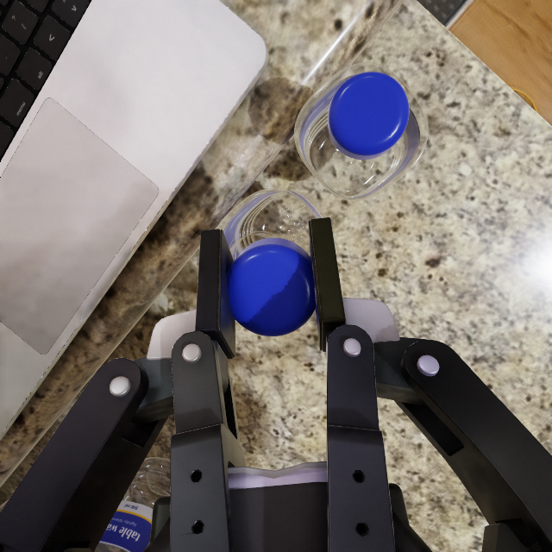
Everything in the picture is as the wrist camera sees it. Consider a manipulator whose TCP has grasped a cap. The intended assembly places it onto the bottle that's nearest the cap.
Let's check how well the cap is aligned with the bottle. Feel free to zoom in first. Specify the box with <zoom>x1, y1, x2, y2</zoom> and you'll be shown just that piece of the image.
<zoom>160, 190, 350, 380</zoom>
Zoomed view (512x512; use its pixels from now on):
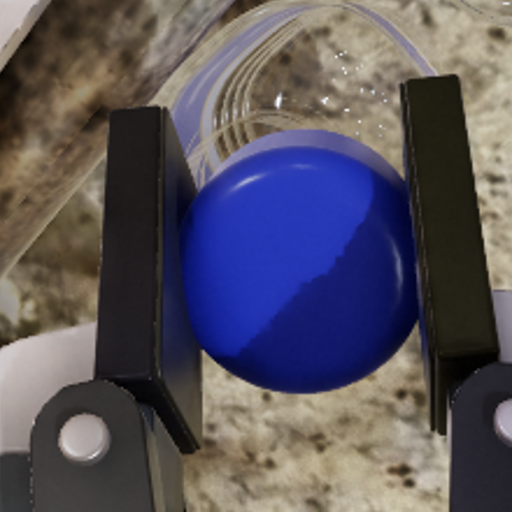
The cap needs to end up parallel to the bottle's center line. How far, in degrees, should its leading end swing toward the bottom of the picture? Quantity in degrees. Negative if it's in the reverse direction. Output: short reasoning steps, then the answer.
Leading end at (306, 244)
20 mm back along its center line: (297, 280)
If it were straight, that would be at (281, 279)
The difference has a component of 0.8 px toward the bottom of the picture
At about 8.33 px/mm, that's 0.8 / 8.33 = 0.1 mm
Its back end leans asin(0.1 / 20) = 0° that way
Answer: 0
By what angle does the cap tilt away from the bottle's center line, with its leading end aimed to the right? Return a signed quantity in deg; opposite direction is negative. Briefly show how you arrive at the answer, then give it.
Leading end at (306, 244)
20 mm back along its center line: (297, 280)
If it were straight, that would be at (281, 279)
The difference has a component of 16.4 px to the right
At about 8.51 px/mm, that's 16.4 / 8.51 = 1.9 mm
Its back end leans asin(1.9 / 20) = 5° that way, so its leading end points to the left
Answer: -5
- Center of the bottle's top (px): (252, 199)
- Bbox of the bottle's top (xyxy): [177, 122, 329, 274]
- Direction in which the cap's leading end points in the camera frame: [0.05, -0.20, 0.98]
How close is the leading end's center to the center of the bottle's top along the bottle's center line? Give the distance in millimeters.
Unclear when looking along the axis: about 15 to 34 mm. A look from the side would help.
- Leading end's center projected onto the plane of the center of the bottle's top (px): (334, 204)
